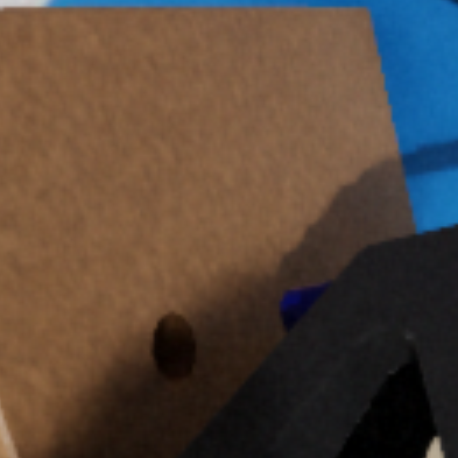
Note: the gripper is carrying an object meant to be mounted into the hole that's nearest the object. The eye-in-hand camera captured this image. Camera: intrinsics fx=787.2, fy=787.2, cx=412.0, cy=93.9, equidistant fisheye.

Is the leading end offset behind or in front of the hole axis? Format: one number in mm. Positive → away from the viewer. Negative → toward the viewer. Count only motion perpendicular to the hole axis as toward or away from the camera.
+9
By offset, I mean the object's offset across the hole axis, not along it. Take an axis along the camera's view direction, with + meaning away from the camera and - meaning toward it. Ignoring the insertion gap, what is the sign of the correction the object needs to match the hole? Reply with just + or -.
-
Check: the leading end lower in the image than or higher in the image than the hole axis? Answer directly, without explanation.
Higher
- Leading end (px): [295, 314]
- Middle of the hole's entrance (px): [174, 347]
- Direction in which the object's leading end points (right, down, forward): [-0.90, 0.26, 0.36]
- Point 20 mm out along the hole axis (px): [334, 340]
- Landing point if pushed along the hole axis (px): [217, 319]
